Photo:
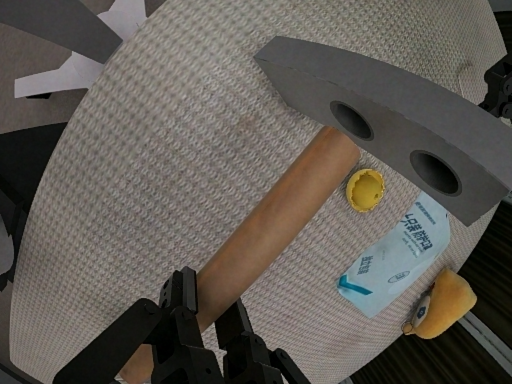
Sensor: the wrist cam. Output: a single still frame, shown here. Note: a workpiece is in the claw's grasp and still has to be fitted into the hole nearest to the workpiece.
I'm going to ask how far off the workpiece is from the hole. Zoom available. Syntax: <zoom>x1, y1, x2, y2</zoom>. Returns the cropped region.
<zoom>190, 80, 390, 280</zoom>
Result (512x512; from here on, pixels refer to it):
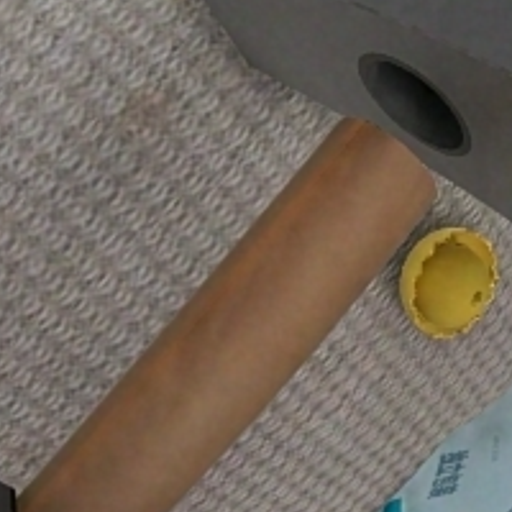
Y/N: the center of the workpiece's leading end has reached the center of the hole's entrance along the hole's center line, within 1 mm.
no
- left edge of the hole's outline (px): (366, 66)
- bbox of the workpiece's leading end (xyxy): [339, 116, 438, 201]
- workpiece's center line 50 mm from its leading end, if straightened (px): (239, 327)
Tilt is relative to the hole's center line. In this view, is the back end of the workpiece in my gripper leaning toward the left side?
No
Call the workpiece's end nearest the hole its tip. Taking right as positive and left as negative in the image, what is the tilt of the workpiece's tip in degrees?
-2°
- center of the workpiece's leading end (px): (387, 159)
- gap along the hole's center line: 14.9 mm
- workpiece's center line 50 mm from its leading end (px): (244, 333)
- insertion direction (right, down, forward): [0.66, -0.74, -0.10]
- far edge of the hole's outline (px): (400, 122)
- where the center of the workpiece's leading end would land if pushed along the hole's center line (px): (426, 113)
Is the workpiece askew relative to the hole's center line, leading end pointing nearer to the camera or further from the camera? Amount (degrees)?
further, 2 degrees
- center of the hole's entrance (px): (413, 106)
